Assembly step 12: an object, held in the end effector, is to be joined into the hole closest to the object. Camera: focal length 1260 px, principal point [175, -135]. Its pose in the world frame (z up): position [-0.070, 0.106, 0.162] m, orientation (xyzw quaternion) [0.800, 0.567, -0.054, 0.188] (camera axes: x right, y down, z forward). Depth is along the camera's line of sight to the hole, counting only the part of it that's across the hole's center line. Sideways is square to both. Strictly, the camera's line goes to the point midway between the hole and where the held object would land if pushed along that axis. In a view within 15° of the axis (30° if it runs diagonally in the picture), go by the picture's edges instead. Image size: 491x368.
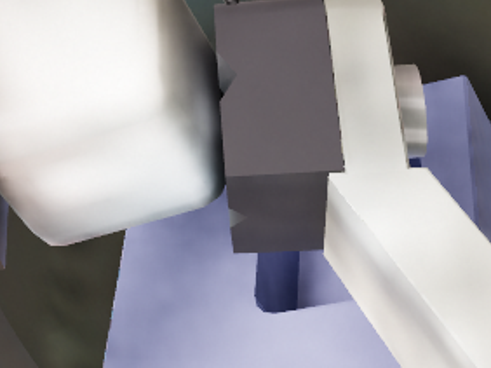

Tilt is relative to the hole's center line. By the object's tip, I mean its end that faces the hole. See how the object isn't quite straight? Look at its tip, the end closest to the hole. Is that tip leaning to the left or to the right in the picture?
Left
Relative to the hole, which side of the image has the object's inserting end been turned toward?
Left
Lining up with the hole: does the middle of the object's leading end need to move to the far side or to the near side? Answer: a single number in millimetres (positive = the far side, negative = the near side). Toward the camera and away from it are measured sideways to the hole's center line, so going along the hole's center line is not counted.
+3.9
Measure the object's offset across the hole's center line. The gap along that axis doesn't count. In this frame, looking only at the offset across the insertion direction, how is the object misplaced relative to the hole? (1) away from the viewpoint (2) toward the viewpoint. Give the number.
2
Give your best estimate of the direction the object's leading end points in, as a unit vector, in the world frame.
[0.87, -0.07, -0.49]
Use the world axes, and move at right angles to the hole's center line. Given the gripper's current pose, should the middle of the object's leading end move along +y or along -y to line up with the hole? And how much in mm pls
+y, 8.4 mm
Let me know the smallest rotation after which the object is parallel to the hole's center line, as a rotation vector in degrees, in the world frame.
[2, -3, 3]
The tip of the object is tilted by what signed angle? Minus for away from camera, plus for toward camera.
-5°
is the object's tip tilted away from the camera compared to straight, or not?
yes
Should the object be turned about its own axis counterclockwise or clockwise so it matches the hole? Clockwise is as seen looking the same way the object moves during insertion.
clockwise
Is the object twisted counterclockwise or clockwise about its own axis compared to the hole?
counterclockwise
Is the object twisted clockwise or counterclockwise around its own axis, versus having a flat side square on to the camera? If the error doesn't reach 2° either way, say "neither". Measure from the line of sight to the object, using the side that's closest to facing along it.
clockwise
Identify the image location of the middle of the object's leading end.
[141, 158]
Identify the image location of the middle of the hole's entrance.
[338, 224]
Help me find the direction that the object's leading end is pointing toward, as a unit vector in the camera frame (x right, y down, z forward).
[0.39, 0.71, 0.58]
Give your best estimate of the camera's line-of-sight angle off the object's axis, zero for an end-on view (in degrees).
44°
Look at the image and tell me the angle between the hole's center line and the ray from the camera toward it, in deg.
42°
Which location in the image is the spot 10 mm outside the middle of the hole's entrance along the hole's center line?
[302, 168]
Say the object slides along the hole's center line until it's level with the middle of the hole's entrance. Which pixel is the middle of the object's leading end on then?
[262, 318]
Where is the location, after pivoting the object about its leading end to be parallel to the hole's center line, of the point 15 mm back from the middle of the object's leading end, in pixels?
[61, 52]
